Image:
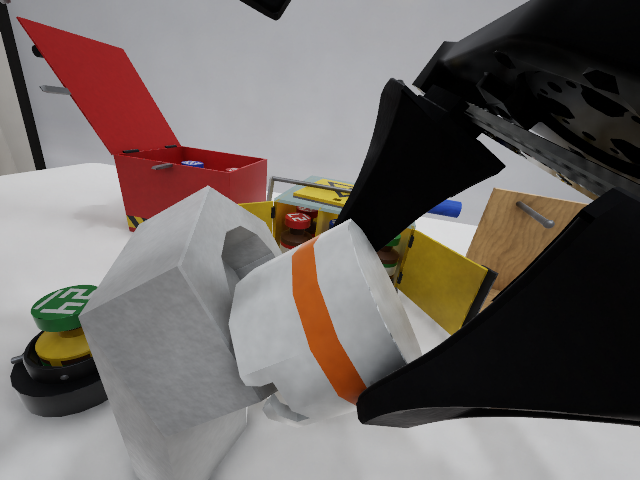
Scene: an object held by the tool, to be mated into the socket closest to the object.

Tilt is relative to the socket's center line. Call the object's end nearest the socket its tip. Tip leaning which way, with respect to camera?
Away from the camera.

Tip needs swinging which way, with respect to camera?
Toward the camera.

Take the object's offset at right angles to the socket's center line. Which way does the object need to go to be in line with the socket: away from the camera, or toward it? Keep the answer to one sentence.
It needs to go away from the camera.

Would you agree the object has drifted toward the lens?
Yes

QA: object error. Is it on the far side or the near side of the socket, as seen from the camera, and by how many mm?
Near side, 19 mm

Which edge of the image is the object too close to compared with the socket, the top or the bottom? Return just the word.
bottom

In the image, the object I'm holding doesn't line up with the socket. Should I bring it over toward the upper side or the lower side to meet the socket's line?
upper
